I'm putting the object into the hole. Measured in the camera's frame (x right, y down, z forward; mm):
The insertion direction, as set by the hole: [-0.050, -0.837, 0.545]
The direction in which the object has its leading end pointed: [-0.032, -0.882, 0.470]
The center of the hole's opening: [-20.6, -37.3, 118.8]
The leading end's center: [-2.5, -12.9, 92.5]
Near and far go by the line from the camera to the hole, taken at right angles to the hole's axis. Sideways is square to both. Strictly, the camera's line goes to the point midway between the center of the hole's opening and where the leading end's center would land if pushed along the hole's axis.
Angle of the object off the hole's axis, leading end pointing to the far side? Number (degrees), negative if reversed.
-5

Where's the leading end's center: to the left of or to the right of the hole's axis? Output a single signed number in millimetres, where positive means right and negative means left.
+15.4

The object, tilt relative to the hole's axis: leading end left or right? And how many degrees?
0°

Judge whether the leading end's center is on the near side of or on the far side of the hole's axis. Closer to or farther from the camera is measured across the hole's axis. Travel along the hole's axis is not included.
Near side
